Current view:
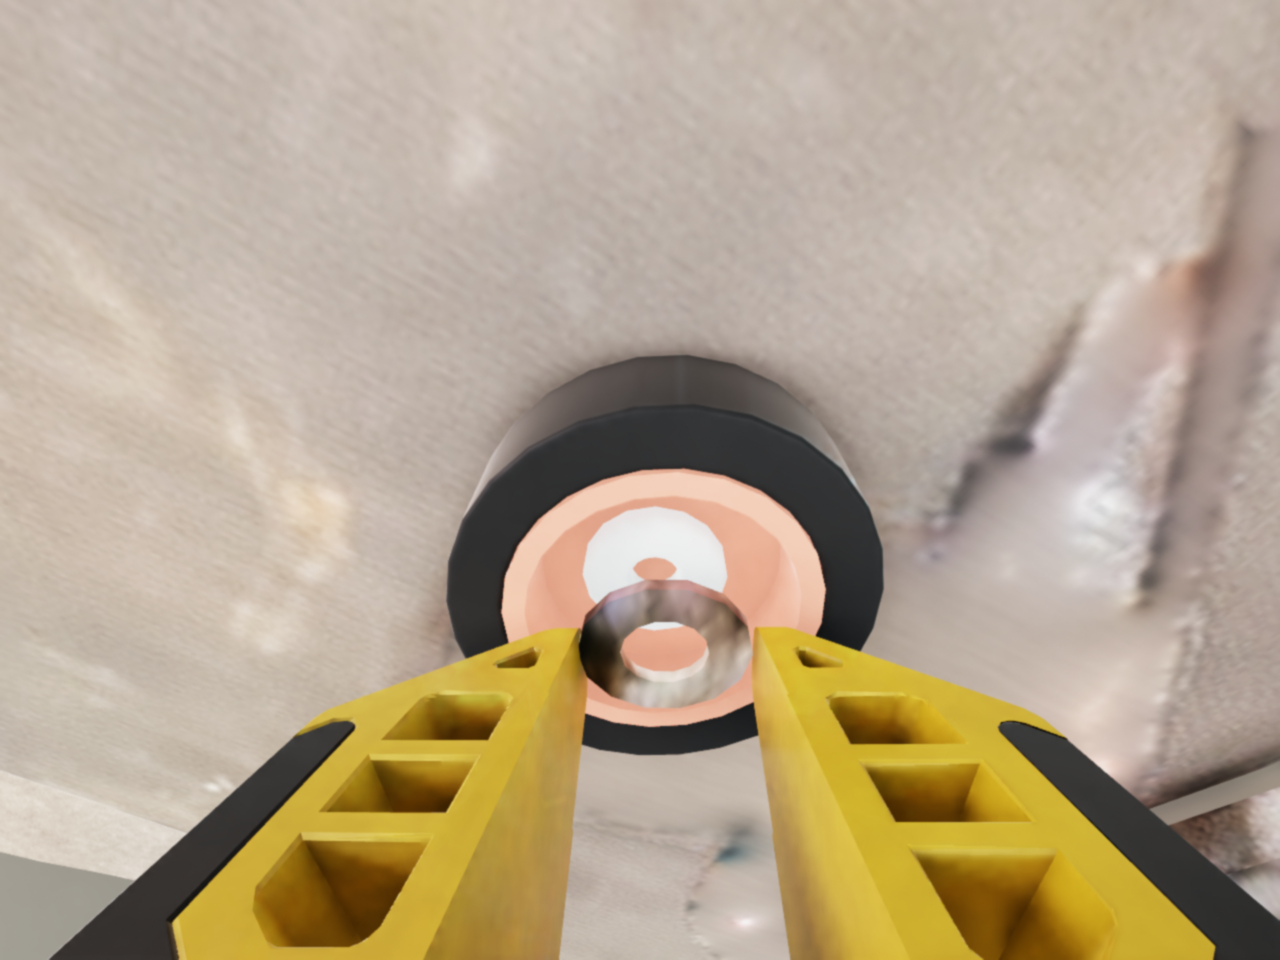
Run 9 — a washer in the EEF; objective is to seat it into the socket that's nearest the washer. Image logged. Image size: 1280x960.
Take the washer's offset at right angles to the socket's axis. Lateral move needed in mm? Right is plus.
-0.6 mm
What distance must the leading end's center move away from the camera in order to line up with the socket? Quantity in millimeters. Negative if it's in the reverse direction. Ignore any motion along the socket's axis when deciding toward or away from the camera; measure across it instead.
-1.8
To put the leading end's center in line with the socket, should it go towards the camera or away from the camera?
Towards
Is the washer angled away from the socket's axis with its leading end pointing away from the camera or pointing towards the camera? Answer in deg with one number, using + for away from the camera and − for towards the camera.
-1
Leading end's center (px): [664, 642]
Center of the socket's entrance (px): [660, 617]
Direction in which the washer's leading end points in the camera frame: [0.03, -0.54, 0.84]
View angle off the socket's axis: 44°
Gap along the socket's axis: 3.6 mm
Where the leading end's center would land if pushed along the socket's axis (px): [664, 625]
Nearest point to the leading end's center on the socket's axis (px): [660, 634]
